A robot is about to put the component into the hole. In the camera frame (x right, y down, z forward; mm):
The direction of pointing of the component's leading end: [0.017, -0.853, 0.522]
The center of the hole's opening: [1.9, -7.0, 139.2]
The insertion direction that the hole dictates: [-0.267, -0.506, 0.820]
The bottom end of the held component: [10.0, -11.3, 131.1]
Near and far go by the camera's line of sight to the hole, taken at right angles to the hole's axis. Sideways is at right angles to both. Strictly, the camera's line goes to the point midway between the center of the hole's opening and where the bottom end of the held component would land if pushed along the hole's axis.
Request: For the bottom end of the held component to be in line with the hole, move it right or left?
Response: Left
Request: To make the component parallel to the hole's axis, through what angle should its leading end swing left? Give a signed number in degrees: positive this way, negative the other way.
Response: 27
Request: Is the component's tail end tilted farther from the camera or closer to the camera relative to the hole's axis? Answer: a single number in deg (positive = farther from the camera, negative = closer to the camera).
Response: 17
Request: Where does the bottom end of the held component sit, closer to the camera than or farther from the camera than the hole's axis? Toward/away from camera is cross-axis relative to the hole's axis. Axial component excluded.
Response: Closer
